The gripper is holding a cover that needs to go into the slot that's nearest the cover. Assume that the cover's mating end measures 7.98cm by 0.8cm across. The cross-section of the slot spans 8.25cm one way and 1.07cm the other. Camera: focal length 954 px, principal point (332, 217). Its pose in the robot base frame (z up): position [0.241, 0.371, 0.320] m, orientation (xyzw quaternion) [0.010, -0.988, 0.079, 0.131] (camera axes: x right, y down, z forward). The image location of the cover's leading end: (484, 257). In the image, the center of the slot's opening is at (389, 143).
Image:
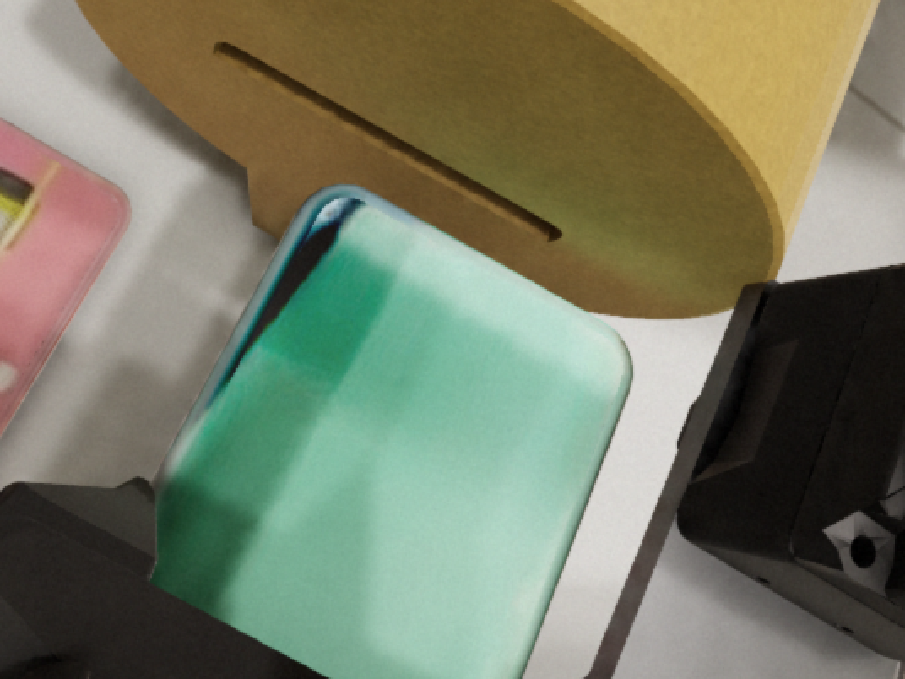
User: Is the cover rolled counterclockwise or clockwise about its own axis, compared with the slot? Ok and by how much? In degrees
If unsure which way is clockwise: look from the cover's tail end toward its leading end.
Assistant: 1 degree counterclockwise

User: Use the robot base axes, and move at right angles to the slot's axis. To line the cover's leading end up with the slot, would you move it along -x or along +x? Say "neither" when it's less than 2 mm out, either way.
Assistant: +x

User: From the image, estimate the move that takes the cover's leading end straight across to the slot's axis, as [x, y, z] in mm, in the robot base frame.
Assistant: [26.6, -13.9, 2.9]

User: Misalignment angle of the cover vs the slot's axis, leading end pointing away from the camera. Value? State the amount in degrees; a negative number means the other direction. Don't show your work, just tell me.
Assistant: 4

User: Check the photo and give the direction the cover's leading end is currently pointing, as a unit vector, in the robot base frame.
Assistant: [-0.47, -0.88, -0.07]

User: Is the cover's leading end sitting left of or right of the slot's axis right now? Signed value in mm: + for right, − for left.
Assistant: 28

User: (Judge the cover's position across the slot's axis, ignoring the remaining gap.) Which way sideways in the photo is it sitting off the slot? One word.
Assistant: right

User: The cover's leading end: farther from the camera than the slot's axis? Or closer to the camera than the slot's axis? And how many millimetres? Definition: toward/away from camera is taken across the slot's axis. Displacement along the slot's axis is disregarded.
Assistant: 10 mm farther

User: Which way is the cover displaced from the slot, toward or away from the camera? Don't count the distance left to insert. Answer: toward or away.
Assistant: away
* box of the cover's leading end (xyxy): [342, 180, 622, 332]
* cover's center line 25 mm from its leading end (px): (437, 361)
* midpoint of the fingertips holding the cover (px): (305, 603)
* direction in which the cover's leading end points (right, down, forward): [0.44, -0.84, 0.33]
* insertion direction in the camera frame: [0.45, -0.86, 0.26]

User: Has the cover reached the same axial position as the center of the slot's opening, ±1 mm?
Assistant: no
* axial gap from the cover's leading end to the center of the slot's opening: 10 mm
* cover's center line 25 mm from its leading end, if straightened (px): (435, 362)
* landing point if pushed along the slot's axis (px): (503, 216)
